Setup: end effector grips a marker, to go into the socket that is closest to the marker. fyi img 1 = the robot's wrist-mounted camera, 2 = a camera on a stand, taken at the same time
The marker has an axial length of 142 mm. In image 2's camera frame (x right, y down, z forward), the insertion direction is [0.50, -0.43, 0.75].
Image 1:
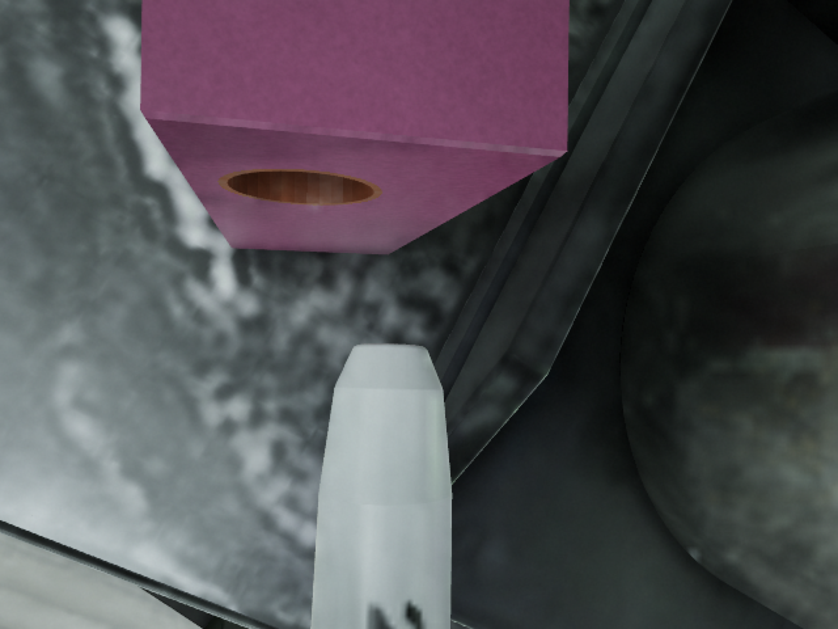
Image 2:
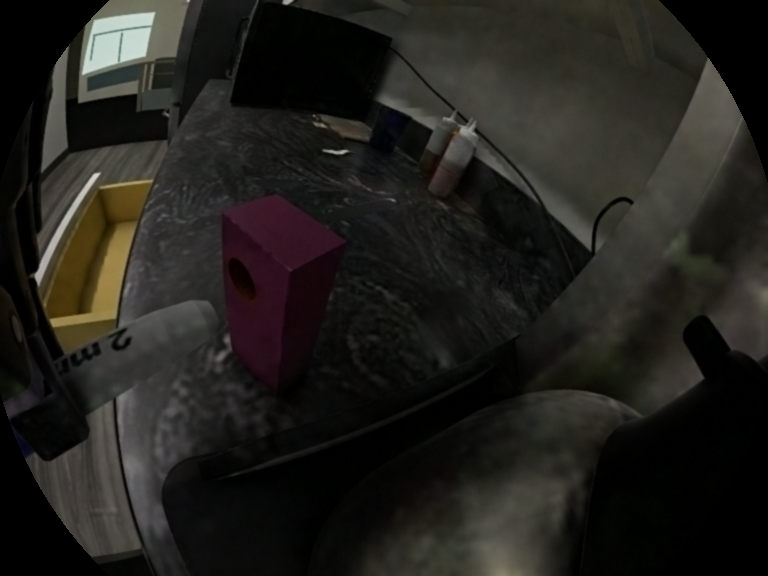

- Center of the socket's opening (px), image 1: (302, 189)
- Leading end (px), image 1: (390, 345)
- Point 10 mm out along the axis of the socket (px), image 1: (301, 255)
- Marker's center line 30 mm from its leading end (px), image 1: (386, 559)
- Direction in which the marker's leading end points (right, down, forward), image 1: [0.01, -0.99, 0.12]
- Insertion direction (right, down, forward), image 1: [0.01, -1.00, 0.01]
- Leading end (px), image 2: (212, 313)
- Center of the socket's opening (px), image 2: (241, 279)
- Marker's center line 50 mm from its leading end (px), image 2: (95, 375)
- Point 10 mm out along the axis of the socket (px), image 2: (223, 289)
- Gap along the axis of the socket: 0.023 m
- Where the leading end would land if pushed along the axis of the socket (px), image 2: (258, 286)
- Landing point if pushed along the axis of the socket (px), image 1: (392, 186)

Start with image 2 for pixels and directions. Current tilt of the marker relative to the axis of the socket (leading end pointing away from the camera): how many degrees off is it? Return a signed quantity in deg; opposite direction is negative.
4

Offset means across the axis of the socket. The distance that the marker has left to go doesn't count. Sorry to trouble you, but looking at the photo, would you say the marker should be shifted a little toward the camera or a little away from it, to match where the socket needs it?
away

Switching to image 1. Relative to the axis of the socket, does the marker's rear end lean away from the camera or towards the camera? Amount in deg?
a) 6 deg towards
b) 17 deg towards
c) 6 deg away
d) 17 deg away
a

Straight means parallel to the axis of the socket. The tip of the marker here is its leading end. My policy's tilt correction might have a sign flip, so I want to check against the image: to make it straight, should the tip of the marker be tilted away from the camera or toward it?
The tip should be tilted toward the camera.
